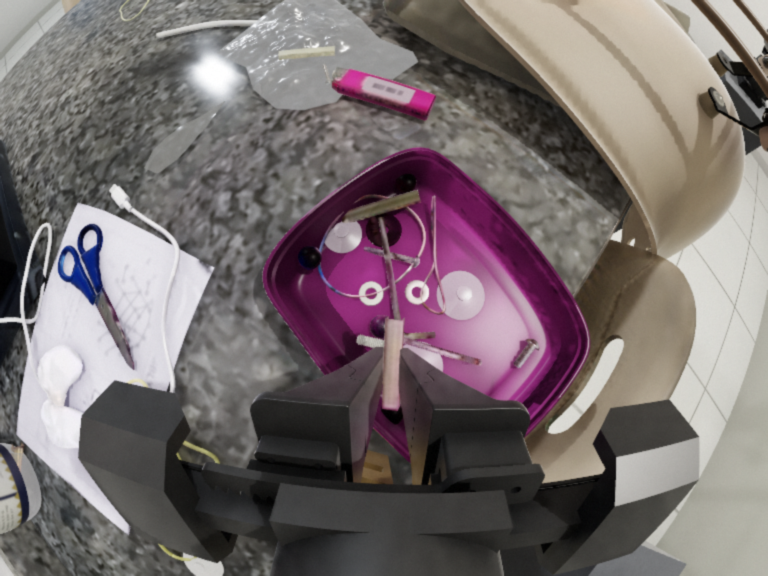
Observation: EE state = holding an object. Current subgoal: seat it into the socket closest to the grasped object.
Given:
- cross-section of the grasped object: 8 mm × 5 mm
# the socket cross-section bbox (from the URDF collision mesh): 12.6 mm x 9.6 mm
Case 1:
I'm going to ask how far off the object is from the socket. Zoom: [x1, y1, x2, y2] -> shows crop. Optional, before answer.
[310, 310, 480, 480]
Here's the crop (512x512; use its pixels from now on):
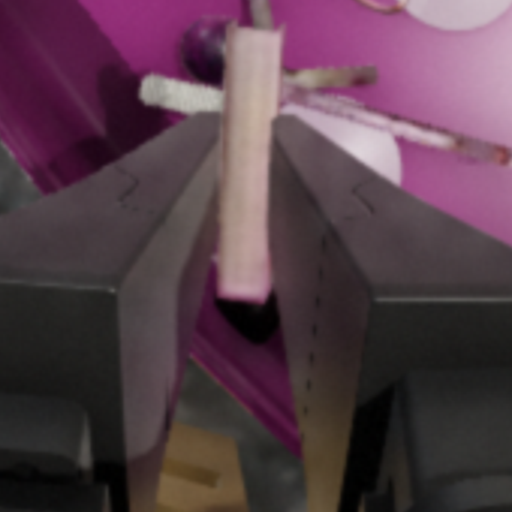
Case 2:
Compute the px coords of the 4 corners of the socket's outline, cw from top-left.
(150, 452), (220, 472), (222, 490), (148, 469)
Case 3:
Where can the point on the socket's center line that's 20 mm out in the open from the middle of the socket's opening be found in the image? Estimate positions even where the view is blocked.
(222, 364)
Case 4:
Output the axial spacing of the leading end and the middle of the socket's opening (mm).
32.9
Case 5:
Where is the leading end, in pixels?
(243, 294)
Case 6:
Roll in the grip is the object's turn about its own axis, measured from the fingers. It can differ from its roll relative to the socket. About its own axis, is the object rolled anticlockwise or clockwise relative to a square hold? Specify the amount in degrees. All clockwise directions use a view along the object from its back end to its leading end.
Hard to tell from this view: somewhere between 27° clockwise and 2° anticlockwise. A closer look or another angle would help.
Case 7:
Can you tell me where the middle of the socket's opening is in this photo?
(185, 471)
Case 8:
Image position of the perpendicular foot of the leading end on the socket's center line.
(245, 293)
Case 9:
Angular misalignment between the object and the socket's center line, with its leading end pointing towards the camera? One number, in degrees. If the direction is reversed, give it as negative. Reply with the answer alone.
-24
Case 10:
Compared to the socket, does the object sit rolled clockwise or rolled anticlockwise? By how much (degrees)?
Unclear from this view: somewhere between 27° clockwise and 2° anticlockwise. A closer look or another angle would help.
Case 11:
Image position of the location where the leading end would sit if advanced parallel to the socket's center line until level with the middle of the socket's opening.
(182, 474)
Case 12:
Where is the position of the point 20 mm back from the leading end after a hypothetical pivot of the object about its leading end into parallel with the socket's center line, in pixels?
(280, 179)
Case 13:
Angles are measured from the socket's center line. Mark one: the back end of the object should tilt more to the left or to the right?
right
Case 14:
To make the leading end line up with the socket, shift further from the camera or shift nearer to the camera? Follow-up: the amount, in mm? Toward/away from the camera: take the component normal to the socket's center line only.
2.1 mm further
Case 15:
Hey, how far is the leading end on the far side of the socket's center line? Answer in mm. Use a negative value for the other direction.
-2.1
